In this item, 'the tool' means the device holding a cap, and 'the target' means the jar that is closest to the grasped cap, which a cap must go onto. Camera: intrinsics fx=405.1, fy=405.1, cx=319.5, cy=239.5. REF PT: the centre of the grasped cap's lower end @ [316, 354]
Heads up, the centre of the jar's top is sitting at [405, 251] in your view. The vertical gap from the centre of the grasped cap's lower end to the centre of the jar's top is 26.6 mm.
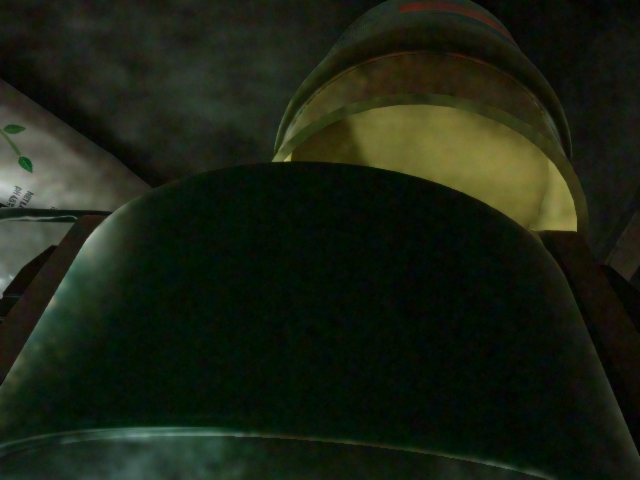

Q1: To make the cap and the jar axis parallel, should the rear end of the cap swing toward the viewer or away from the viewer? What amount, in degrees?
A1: 5.1° toward
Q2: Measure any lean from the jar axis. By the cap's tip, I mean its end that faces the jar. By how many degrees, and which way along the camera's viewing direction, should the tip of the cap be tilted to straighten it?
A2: 5.1° away from the camera
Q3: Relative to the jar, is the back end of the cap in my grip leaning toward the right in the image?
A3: Yes
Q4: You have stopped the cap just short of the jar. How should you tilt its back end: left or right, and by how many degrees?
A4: Left, 8.5°
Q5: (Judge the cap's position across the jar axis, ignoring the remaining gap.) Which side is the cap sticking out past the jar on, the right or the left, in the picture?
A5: left
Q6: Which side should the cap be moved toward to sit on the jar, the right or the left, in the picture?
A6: right
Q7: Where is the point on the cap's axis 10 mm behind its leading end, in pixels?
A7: [311, 423]
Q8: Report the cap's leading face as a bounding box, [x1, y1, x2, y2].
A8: [73, 160, 571, 438]
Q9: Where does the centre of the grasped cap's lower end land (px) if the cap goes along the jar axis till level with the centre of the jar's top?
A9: [344, 241]
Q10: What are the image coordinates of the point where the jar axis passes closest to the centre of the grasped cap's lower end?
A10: [396, 370]
